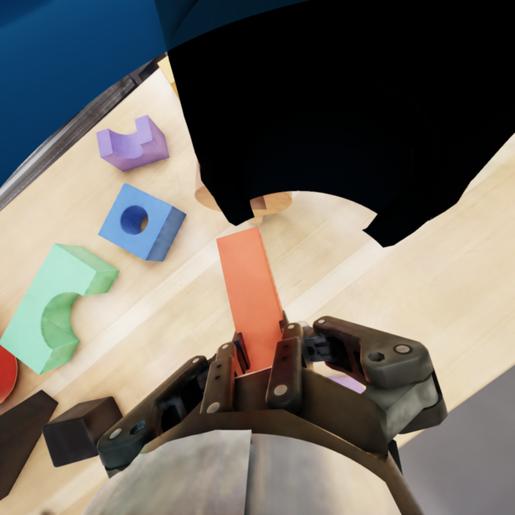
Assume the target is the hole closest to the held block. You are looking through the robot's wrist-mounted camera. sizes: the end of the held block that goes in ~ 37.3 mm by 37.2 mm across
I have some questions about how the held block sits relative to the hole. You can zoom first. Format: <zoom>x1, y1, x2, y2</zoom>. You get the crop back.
<zoom>120, 100, 390, 370</zoom>
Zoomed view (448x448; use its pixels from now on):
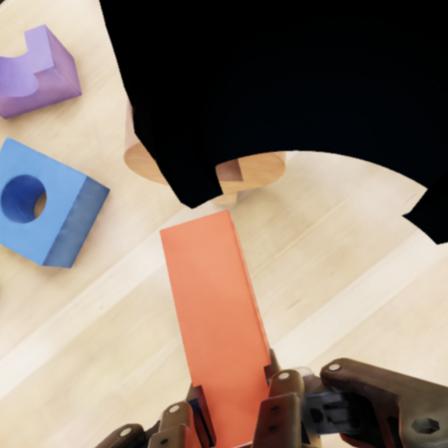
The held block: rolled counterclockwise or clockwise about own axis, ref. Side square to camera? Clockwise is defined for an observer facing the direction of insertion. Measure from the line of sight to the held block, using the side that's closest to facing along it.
counterclockwise
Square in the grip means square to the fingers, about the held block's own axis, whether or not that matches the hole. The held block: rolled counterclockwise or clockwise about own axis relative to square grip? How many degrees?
0 degrees
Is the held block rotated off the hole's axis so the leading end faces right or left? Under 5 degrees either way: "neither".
left
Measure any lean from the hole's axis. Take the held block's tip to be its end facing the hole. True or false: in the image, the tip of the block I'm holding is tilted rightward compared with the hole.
False
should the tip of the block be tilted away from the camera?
no
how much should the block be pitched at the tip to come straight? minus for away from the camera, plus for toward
+14°
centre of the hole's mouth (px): (205, 170)
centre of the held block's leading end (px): (201, 230)
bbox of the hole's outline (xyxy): [160, 157, 243, 181]
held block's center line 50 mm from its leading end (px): (224, 318)
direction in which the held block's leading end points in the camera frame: [-0.25, -0.93, 0.26]
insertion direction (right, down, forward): [0.04, -1.00, 0.06]
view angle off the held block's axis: 69 degrees
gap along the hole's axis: 34 mm
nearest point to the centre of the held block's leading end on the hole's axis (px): (202, 230)
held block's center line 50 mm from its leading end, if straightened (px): (197, 321)
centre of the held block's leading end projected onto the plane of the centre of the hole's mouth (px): (204, 170)
